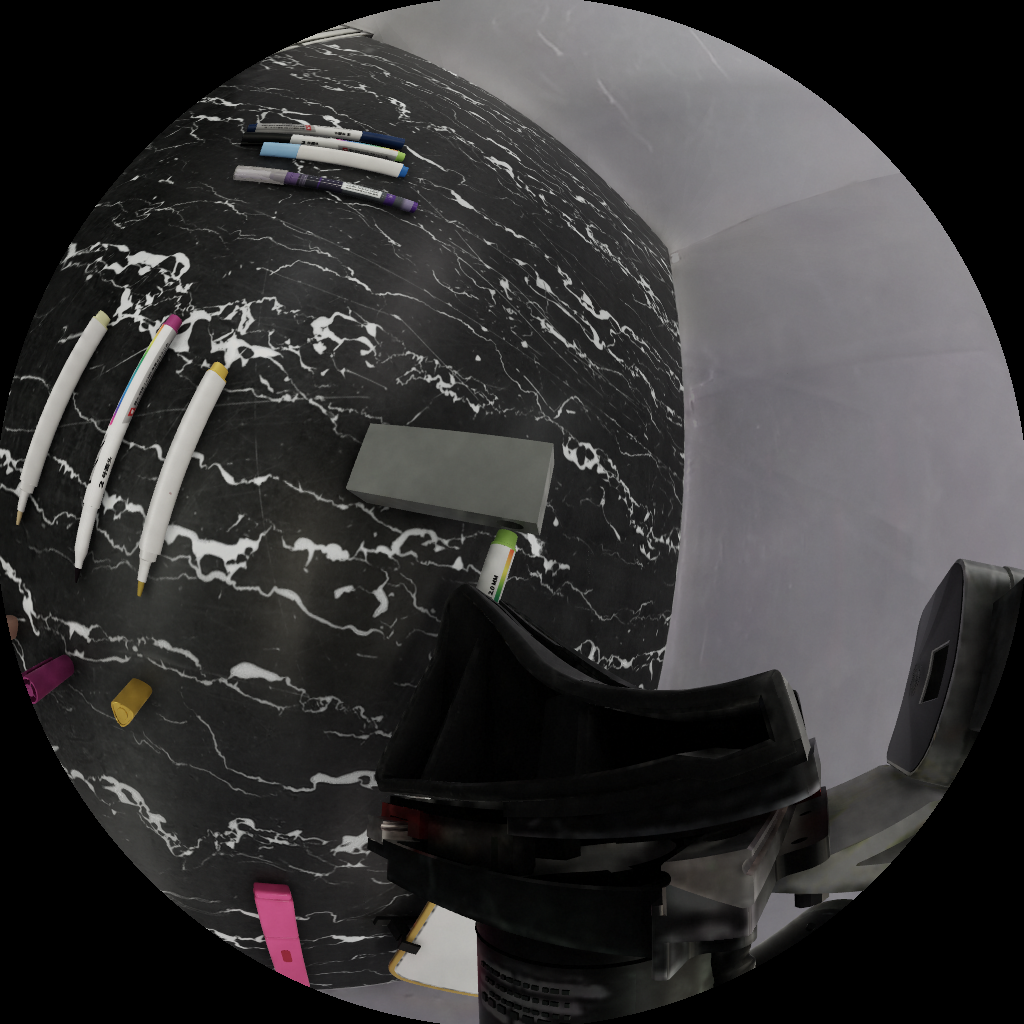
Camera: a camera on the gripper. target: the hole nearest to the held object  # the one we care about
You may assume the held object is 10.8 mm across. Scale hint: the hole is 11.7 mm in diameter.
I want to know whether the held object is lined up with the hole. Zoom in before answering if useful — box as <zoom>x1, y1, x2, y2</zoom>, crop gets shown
<zoom>470, 520, 570, 620</zoom>
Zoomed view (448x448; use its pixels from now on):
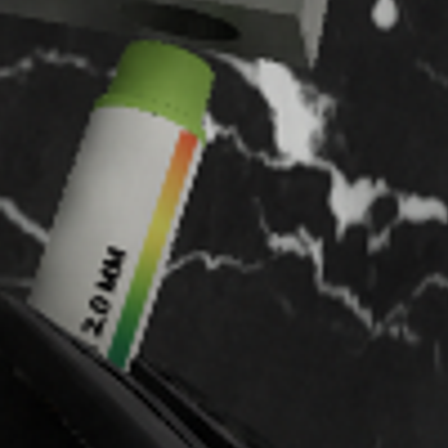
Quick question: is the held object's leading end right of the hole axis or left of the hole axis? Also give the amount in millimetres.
0.0 mm
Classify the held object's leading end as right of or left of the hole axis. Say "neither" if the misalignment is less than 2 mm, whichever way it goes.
neither
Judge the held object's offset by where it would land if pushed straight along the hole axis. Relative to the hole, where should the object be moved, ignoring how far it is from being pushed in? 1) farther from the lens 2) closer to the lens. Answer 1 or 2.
2
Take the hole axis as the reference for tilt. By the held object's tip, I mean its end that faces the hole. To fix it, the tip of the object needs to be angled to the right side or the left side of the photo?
It needs to be angled to the left side.
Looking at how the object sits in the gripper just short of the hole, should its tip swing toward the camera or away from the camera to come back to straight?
Its tip should swing 10° toward the camera.
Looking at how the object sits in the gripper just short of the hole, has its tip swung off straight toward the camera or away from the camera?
Its tip has swung 10° away from the camera.
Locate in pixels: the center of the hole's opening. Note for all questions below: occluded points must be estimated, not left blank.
(179, 21)
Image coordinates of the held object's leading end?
(170, 61)
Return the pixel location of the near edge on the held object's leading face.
(174, 43)
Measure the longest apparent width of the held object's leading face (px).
94 px
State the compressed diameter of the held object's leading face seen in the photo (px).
35 px
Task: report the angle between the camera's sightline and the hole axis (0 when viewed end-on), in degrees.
77°
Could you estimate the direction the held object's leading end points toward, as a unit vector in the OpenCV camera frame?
[0.29, -0.86, 0.43]
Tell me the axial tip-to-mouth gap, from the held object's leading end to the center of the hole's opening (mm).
3.2 mm
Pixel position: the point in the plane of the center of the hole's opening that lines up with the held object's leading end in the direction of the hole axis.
(177, 28)
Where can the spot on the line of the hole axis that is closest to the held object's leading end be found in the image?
(171, 54)
